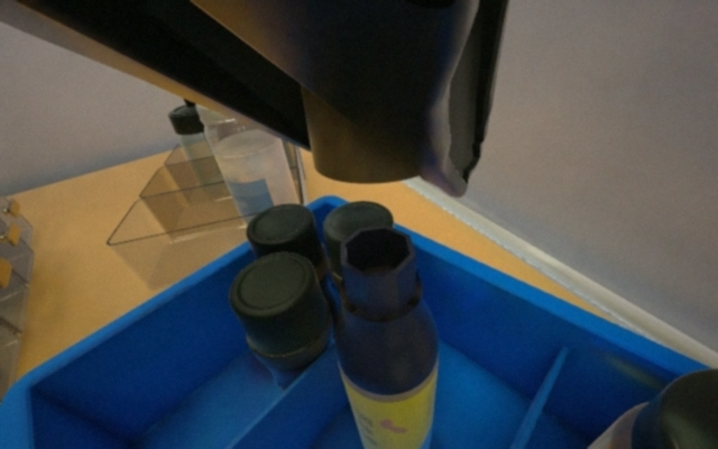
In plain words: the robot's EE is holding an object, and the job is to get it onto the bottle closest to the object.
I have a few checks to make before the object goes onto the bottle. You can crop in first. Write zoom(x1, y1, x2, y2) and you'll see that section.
zoom(240, 120, 460, 340)
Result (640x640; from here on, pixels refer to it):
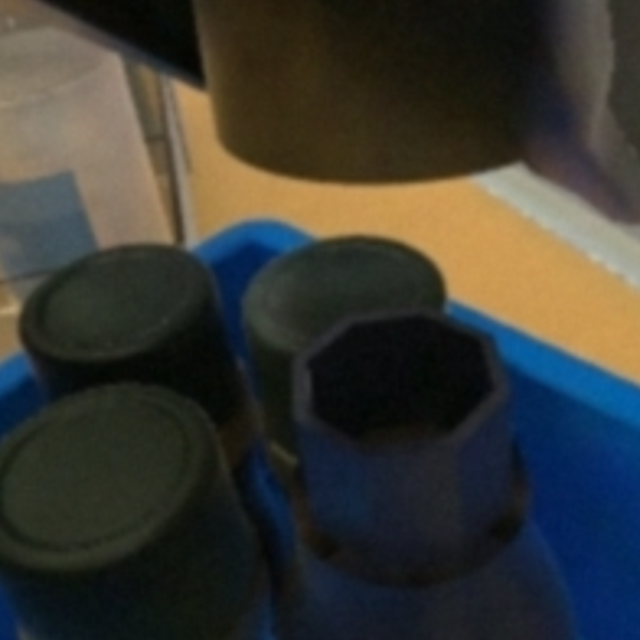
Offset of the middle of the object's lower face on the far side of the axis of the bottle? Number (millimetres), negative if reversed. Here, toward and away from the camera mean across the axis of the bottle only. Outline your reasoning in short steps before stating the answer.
Lower end at [400, 113], bottle at [397, 375]
Gap along the axis ≈ 27.0 mm
Pushed straight on, it lands at [422, 383]
Its miss has a component of 10.2 px toward the camera
Scale that way ≈ 7.37 px/mm
Offset = 10.2 / 7.37 = 1.4 mm
So: -1.4
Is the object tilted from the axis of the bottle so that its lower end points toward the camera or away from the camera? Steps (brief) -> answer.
If it were straight, the object would be seen about 64° from end-on
It's seen about 71° from end-on
Its top leans 71 - 64 = 7° away from the camera, so its lower end points toward the camera
So: toward
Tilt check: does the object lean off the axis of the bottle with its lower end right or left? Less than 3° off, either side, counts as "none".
none
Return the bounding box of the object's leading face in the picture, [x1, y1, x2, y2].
[216, 60, 591, 188]
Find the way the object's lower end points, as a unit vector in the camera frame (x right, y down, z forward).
[0.09, 0.86, 0.51]
